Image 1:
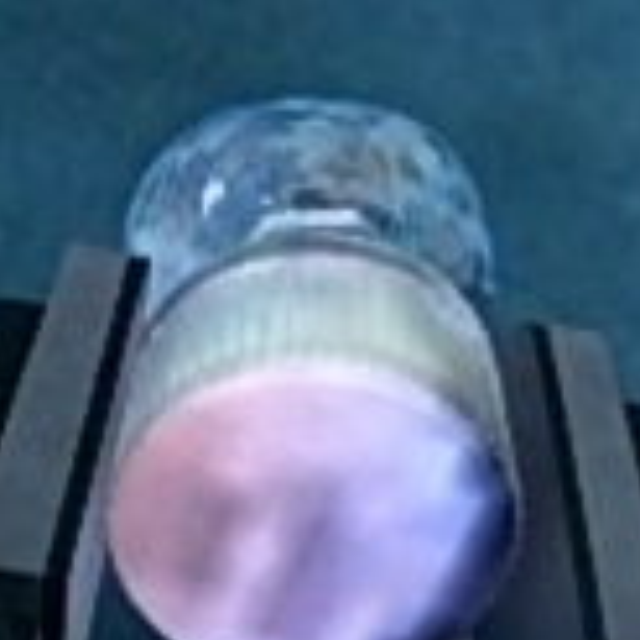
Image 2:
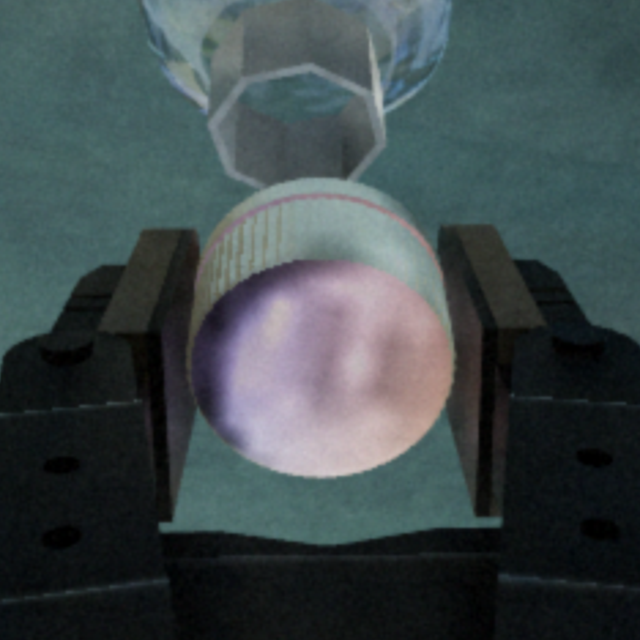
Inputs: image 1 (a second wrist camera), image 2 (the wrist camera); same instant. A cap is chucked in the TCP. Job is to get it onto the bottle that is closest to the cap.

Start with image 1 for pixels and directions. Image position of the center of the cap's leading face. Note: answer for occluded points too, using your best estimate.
[313, 400]
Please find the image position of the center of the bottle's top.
[322, 338]
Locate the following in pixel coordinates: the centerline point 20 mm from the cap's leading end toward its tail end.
[314, 544]
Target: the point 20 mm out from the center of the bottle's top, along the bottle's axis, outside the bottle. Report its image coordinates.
[334, 378]
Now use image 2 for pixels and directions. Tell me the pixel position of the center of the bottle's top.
[297, 135]
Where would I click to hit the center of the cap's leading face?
[319, 288]
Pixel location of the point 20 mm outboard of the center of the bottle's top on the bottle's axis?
[299, 230]
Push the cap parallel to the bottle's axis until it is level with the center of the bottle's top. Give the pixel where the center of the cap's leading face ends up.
[314, 135]
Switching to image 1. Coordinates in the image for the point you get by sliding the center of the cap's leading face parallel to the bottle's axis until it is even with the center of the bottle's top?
[300, 333]
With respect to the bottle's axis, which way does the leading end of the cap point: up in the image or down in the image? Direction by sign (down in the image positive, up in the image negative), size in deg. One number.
-18.1
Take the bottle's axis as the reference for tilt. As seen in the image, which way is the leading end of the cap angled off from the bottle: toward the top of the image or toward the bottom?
top
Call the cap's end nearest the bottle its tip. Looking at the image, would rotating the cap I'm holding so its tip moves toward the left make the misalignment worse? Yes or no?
No
